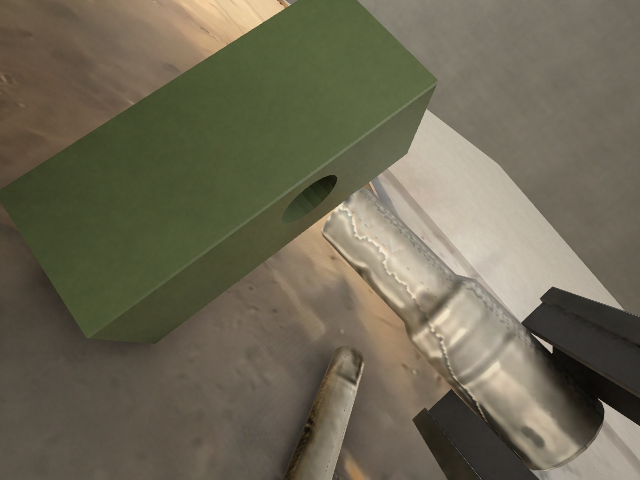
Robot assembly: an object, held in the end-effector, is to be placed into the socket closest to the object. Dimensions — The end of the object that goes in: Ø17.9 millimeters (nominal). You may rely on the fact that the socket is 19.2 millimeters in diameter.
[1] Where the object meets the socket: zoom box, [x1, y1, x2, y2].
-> [210, 60, 540, 390]
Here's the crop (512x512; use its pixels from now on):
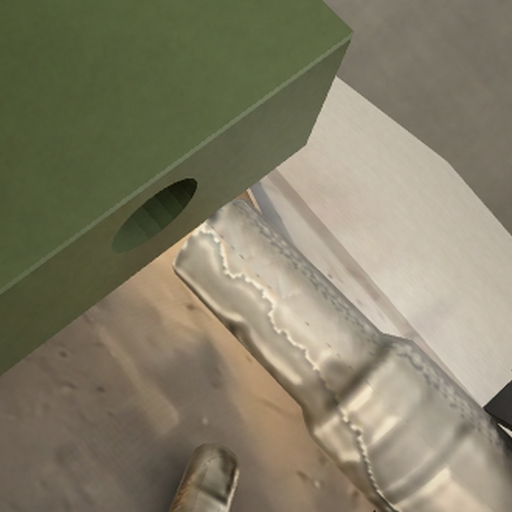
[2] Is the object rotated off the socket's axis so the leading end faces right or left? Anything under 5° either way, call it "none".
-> none
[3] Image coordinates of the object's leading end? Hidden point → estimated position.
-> [208, 233]
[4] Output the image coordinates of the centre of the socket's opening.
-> [155, 216]
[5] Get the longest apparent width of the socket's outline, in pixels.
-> 109 px
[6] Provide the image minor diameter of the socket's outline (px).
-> 32 px
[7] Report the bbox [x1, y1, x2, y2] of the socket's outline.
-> [111, 178, 197, 252]
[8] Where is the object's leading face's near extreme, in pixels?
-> [201, 223]
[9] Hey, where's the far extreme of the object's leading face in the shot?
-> [214, 242]
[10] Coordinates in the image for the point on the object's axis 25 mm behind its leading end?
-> [310, 338]
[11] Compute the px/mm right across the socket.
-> 5.6
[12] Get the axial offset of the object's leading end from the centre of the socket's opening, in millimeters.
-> 8.5 mm
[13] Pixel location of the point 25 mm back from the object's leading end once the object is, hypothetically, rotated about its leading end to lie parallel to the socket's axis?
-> [303, 344]
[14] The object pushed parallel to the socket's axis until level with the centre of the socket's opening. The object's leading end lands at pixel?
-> [177, 198]
